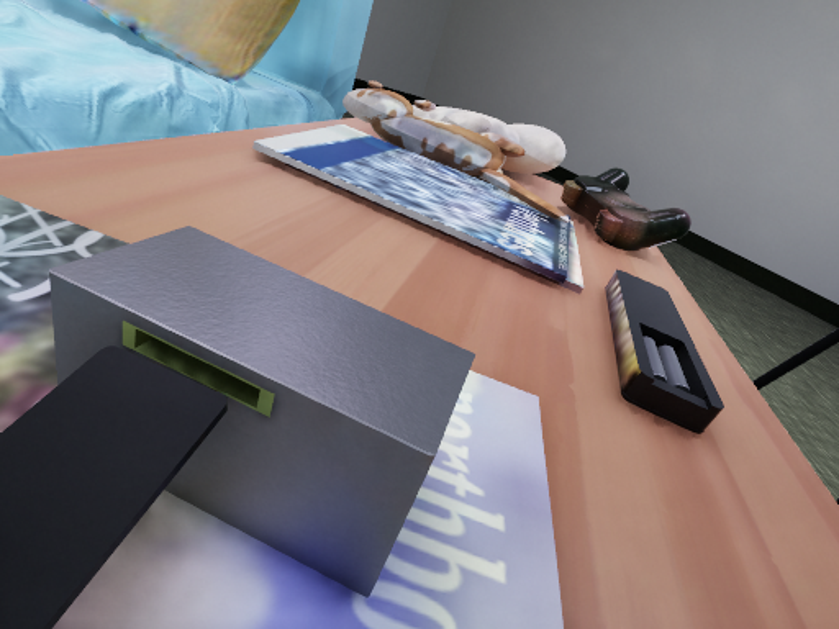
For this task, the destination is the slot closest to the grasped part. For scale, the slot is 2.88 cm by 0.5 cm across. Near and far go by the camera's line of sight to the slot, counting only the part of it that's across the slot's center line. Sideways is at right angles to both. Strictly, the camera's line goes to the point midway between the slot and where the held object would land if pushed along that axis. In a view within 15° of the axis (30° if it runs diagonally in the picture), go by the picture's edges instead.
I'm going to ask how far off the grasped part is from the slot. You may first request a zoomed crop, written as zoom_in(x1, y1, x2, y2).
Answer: zoom_in(0, 189, 440, 629)
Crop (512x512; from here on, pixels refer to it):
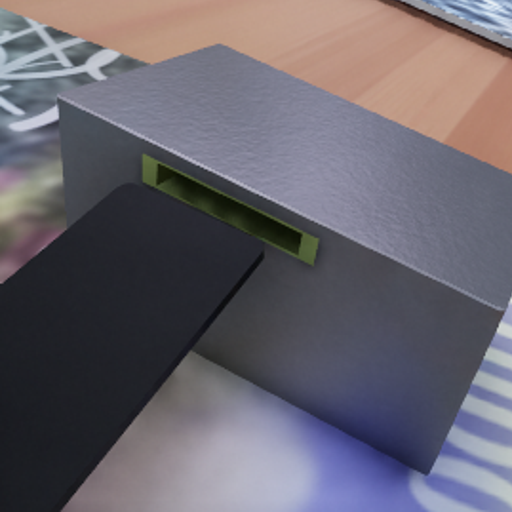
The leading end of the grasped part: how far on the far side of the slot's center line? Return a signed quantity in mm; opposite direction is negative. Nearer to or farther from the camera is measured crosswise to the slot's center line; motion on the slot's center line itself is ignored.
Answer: -3.3
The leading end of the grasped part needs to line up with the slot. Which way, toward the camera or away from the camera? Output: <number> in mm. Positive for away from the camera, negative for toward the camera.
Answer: +3.3
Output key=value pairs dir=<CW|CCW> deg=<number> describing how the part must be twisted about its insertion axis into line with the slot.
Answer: dir=CW deg=2
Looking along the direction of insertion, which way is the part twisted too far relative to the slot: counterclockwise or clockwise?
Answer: counterclockwise
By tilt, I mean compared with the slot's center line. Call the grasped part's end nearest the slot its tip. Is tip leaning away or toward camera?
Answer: toward
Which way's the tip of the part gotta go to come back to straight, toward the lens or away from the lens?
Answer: Away
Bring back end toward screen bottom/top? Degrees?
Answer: Toward screen top, 11°
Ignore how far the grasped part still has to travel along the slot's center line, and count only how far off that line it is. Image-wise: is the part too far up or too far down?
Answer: Too far up
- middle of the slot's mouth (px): [227, 208]
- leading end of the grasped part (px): [197, 213]
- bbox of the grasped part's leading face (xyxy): [126, 179, 270, 248]
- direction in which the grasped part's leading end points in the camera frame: [0.33, -0.62, 0.71]
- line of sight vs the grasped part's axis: 66°
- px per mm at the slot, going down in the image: 6.0
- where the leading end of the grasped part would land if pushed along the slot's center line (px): [230, 192]
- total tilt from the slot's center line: 17°
